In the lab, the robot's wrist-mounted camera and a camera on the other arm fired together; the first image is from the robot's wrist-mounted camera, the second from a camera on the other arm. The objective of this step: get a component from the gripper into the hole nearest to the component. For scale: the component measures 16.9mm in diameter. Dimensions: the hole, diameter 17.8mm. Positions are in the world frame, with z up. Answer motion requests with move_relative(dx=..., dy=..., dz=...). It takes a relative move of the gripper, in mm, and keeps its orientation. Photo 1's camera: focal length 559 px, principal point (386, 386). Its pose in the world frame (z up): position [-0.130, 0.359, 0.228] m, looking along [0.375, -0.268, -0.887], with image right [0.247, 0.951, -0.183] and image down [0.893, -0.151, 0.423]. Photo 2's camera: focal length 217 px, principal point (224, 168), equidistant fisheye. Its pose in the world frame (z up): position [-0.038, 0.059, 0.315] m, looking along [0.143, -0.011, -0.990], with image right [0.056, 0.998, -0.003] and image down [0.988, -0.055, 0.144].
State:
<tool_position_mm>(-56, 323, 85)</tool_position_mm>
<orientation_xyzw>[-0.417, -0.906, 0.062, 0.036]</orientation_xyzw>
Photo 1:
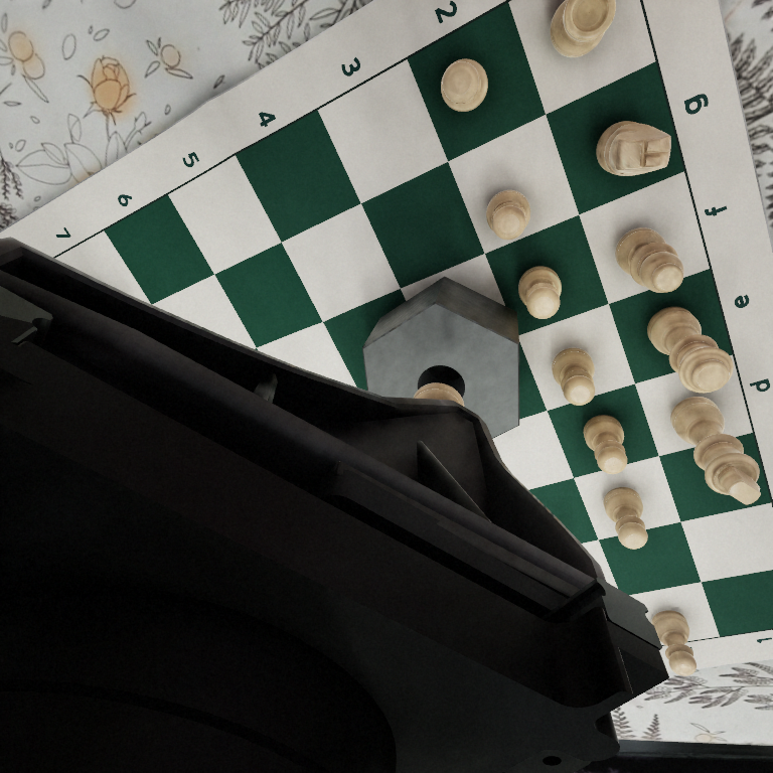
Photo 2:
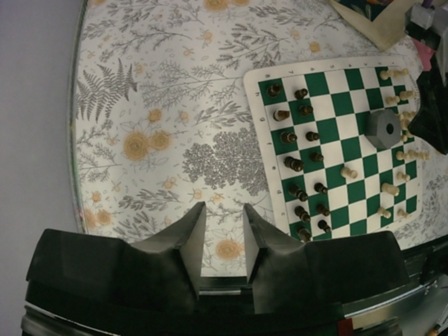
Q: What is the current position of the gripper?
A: (-56, 323, 85)
